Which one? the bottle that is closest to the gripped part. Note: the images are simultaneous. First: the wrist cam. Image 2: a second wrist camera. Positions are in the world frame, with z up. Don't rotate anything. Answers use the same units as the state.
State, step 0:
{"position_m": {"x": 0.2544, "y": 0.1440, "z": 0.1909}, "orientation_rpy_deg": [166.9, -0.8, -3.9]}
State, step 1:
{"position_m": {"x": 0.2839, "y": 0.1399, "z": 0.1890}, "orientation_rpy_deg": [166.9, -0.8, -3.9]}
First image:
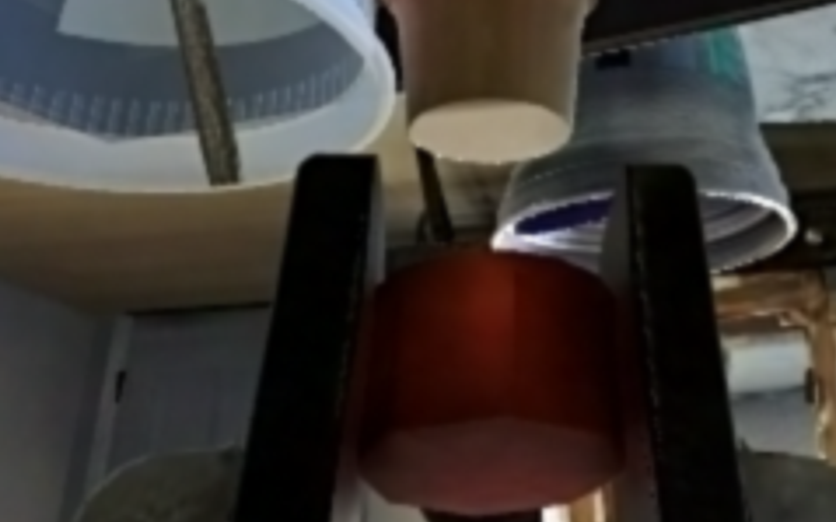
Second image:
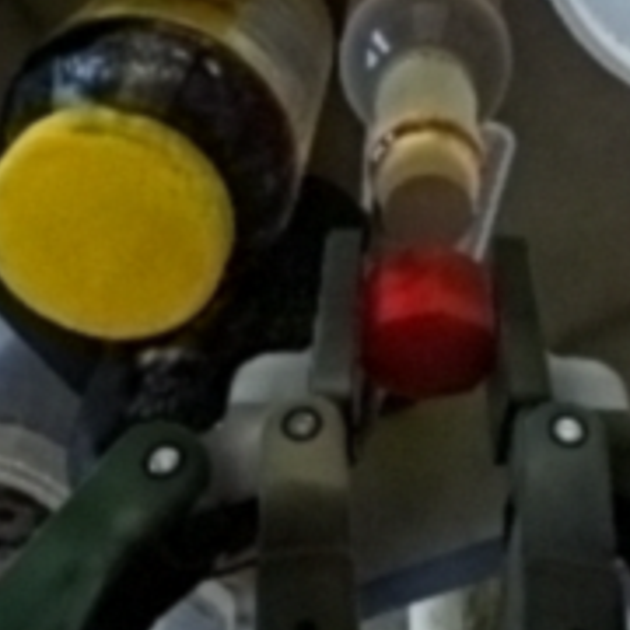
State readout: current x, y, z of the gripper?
{"x": 0.2839, "y": 0.1399, "z": 0.1890}
